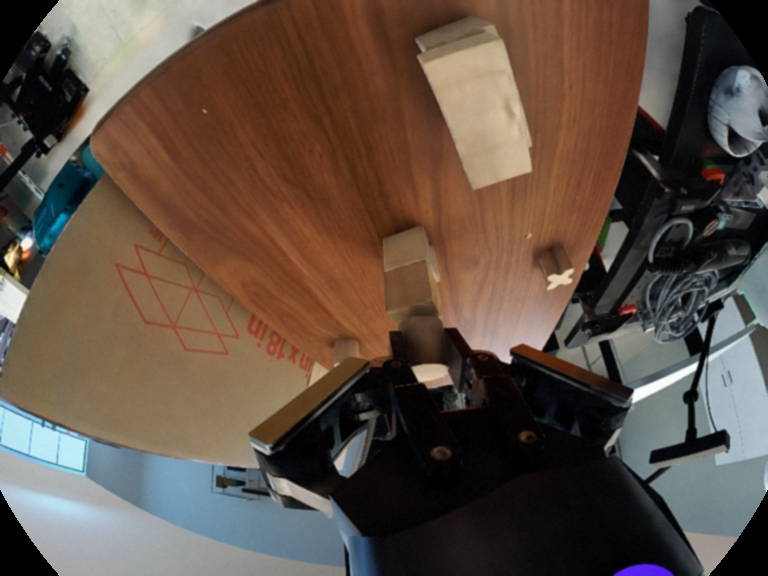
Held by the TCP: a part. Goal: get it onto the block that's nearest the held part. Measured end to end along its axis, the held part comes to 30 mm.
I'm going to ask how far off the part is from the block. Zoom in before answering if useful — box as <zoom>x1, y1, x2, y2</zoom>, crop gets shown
<zoom>340, 260, 470, 390</zoom>
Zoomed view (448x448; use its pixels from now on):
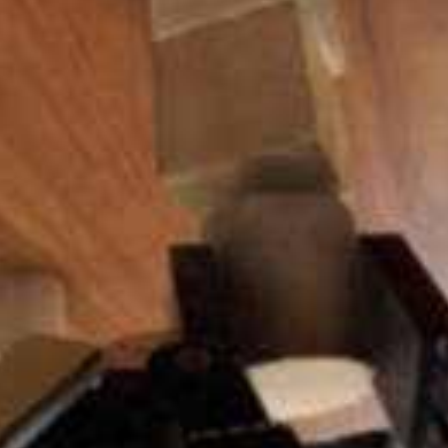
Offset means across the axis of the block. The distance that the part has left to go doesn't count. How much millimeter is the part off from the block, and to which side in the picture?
1.8 mm to the right
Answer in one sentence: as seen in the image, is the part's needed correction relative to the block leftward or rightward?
Its needed correction is leftward.
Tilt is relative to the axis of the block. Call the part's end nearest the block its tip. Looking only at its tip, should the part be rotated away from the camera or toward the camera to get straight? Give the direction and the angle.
Toward the camera, 3°
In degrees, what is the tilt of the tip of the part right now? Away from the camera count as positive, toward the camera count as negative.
+3°
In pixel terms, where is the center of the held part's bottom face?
[275, 231]
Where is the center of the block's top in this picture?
[261, 197]
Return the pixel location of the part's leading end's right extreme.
[356, 220]
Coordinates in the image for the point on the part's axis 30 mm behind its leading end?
[294, 390]
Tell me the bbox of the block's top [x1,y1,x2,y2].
[154, 139, 358, 246]
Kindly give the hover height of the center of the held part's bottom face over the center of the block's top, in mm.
5.6 mm
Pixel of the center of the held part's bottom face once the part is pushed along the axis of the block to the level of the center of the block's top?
[272, 203]
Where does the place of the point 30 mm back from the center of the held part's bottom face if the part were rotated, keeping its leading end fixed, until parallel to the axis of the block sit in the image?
[294, 393]
